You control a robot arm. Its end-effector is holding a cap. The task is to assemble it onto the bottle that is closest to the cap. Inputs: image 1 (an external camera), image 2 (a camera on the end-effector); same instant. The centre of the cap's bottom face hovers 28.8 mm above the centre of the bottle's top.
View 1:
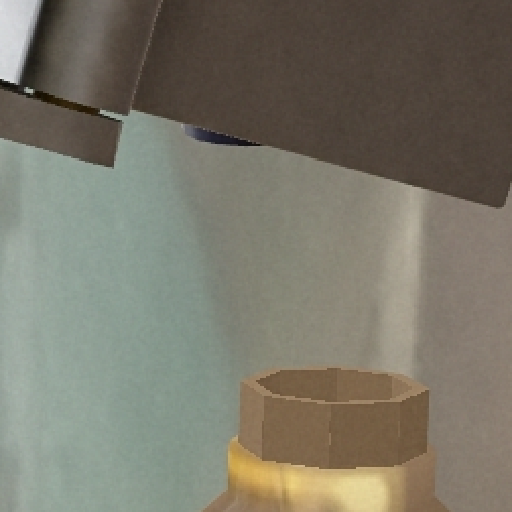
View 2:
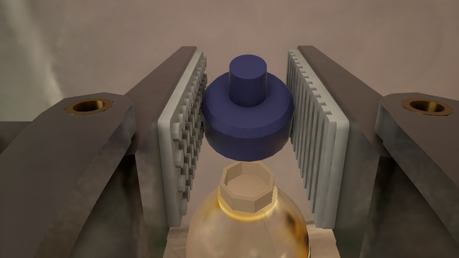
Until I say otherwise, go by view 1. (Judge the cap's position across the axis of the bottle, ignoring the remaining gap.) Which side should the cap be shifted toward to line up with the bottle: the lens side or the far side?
the far side
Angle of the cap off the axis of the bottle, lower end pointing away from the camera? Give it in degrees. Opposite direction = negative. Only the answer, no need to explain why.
6
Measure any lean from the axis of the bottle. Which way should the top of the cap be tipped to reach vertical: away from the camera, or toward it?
away
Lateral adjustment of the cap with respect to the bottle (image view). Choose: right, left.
Right
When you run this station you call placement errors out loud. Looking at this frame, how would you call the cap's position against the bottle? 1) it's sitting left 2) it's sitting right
1
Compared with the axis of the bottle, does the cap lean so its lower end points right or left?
right
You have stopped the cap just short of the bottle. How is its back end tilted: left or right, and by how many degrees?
Left, 8°
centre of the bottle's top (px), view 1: (334, 384)
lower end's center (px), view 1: (302, 115)
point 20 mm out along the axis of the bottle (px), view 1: (342, 197)
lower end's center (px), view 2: (246, 125)
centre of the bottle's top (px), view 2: (247, 178)
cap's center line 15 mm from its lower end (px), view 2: (247, 87)
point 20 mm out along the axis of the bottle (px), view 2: (247, 136)
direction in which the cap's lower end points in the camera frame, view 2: [0.03, 0.64, 0.77]
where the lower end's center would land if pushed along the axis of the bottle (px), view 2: (247, 190)
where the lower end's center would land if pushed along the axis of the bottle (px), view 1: (291, 387)
